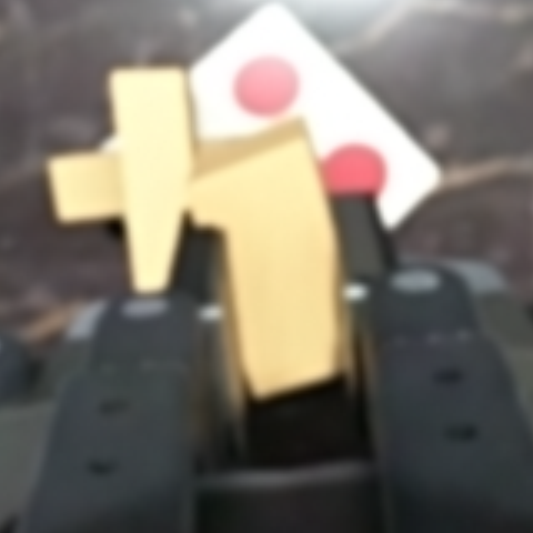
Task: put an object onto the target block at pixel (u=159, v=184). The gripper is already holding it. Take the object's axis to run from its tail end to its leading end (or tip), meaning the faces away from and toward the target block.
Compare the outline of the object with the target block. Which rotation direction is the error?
Counterclockwise
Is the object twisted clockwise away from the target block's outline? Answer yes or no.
No
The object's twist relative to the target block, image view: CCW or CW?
CCW
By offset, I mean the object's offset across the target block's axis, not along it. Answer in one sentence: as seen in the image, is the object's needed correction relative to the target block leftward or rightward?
Its needed correction is leftward.
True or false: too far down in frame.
True
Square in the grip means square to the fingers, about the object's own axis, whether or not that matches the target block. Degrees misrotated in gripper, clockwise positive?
-10°
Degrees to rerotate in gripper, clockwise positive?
+10°
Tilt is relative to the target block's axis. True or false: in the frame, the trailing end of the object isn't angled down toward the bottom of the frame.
False
